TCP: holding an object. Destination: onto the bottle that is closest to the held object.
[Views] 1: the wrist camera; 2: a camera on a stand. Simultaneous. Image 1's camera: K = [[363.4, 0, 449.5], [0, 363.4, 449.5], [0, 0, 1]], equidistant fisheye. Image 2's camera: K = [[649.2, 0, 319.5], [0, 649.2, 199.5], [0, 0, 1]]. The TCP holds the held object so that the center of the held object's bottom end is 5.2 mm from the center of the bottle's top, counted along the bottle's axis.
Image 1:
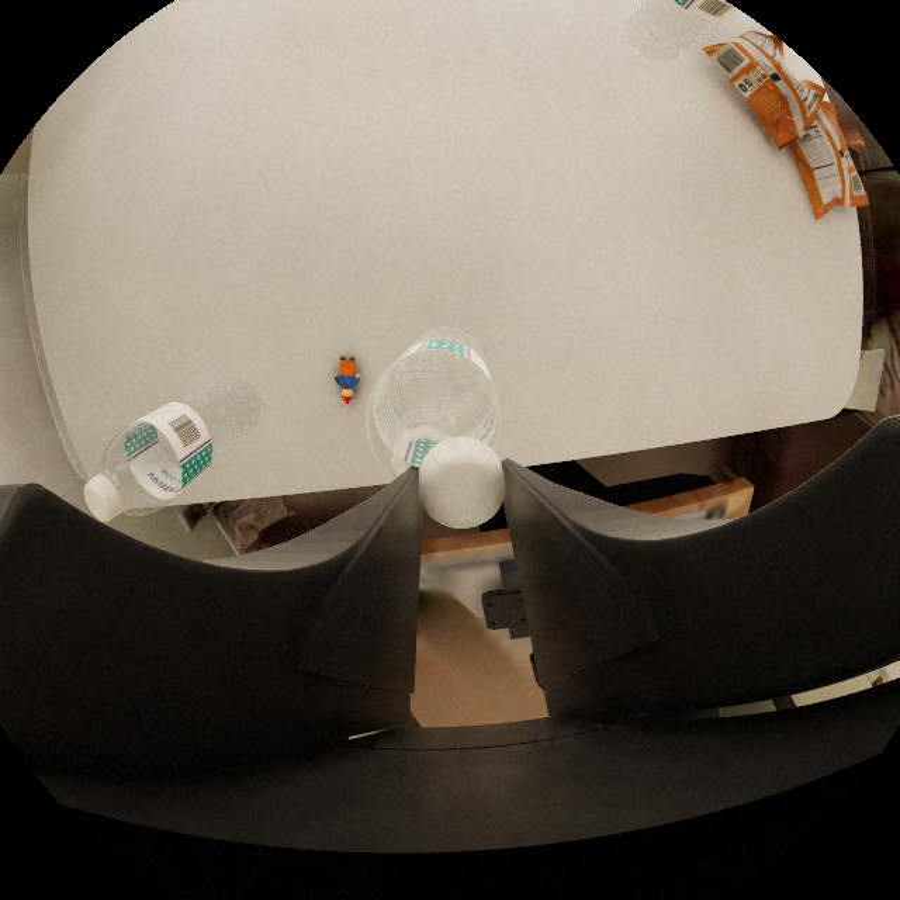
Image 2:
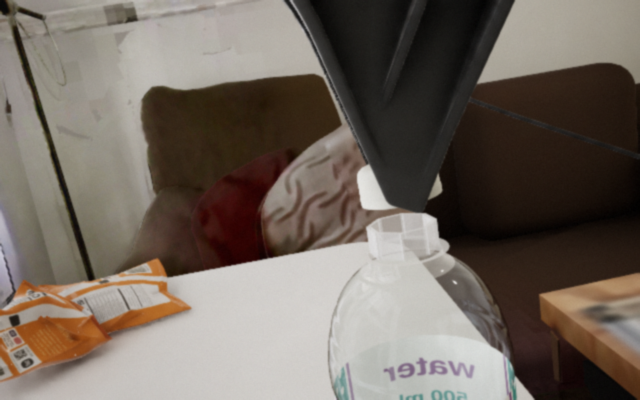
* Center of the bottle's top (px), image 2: (400, 223)
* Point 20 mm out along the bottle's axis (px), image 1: (417, 493)
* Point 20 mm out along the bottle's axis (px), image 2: (393, 164)
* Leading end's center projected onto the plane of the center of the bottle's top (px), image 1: (461, 469)
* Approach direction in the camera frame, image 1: [0.03, -0.41, 0.91]
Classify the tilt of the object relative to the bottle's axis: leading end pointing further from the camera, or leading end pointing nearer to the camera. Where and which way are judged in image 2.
Nearer
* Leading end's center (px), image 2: (401, 197)
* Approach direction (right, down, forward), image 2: [0.16, 0.96, 0.24]
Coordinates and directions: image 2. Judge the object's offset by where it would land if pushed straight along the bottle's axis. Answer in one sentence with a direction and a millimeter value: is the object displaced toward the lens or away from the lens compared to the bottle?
It is displaced 13.2 mm away from the lens.
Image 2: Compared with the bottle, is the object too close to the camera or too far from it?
Too far
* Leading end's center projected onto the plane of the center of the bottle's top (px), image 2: (403, 211)
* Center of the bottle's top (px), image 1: (423, 464)
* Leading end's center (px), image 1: (461, 476)
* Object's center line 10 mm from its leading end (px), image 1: (462, 490)
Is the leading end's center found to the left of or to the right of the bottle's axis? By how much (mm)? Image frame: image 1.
Right, 13.3 mm
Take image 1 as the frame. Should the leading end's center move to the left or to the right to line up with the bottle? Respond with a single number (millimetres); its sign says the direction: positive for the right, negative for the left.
-13.3
